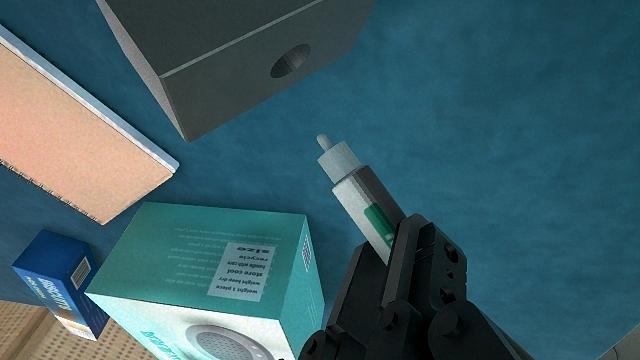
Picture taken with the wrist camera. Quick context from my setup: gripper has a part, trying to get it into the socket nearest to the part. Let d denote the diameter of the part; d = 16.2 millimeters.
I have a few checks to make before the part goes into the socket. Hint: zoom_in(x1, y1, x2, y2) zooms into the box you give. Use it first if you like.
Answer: zoom_in(150, 0, 440, 290)
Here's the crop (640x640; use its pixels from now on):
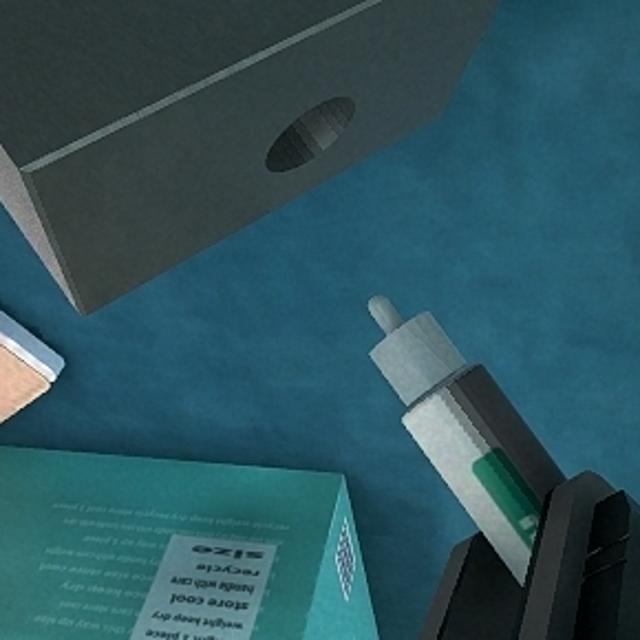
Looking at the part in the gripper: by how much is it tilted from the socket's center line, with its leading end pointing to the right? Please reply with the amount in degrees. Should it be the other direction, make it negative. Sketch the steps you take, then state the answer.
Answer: Leading end at (372, 297)
30 mm back along its center line: (479, 443)
If it were straight, that would be at (478, 444)
The difference has a component of 1.1 px to the right
At about 6.12 px/mm, that's 1.1 / 6.12 = 0.2 mm
Its back end leans asin(0.2 / 30) = 0° that way
Answer: 0
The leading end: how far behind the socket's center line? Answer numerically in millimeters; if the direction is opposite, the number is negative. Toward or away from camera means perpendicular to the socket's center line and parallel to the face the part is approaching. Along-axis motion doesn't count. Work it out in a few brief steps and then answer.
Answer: Leading end at (372, 297), socket at (310, 135)
Gap along the axis ≈ 25.2 mm
Pushed straight in, it lands at (285, 176)
Its miss has a component of 16.9 px away from the viewer
Scale that way ≈ 2.25 px/mm
Offset = 16.9 / 2.25 = 7.5 mm
Answer: 7.5
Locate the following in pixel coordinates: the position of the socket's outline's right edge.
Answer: (355, 101)
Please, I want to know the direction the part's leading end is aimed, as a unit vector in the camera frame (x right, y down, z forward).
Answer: [-0.58, -0.81, 0.07]
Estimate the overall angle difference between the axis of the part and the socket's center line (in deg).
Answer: 1 deg
